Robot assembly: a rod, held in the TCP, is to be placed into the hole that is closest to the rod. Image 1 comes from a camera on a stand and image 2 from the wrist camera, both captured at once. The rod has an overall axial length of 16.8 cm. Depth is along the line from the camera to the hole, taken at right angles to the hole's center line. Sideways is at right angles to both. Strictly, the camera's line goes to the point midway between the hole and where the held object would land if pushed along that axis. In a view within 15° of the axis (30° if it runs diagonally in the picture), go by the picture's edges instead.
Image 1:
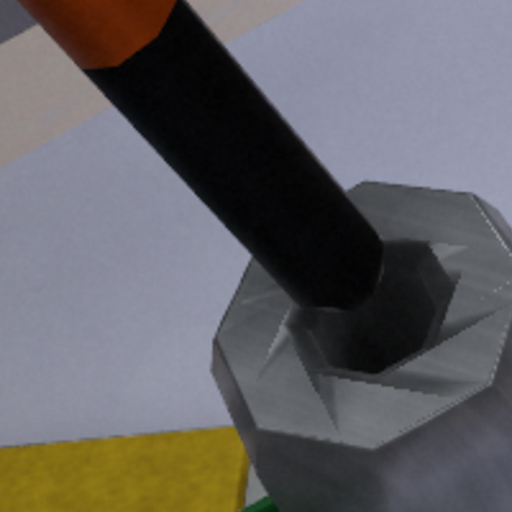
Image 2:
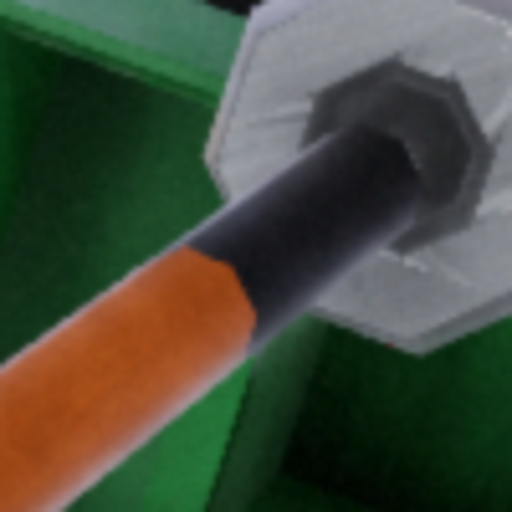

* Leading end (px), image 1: (355, 286)
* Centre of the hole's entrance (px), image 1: (368, 305)
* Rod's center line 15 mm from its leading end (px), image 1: (238, 153)
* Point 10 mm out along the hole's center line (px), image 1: (325, 217)
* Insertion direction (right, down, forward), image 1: [0.27, 0.72, 0.64]
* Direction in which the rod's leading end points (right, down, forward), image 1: [0.48, 0.68, 0.55]
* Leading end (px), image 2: (383, 168)
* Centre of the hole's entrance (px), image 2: (393, 159)
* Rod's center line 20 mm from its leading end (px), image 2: (250, 270)
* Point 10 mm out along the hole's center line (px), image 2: (360, 186)
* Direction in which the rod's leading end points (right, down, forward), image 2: [0.38, -0.23, 0.90]
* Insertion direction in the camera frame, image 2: [0.20, -0.10, 0.97]
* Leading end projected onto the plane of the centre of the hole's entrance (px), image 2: (391, 162)
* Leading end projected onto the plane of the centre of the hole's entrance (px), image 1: (365, 306)
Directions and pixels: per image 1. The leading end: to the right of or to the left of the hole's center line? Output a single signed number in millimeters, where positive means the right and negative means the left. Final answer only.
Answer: -0.2
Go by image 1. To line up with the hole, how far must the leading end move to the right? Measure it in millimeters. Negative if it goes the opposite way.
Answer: 0.2
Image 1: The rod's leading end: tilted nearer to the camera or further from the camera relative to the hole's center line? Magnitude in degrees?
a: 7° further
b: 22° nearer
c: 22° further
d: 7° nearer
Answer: d
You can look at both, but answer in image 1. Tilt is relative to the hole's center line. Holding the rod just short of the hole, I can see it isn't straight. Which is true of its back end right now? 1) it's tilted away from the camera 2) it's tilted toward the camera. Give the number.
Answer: 1
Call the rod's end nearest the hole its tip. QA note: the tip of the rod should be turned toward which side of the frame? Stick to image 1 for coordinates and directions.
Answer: Left
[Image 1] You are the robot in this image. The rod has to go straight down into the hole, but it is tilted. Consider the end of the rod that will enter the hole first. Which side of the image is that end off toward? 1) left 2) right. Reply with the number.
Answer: 2
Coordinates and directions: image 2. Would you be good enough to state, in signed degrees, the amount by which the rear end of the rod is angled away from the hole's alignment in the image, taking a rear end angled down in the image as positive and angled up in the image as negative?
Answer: +8°
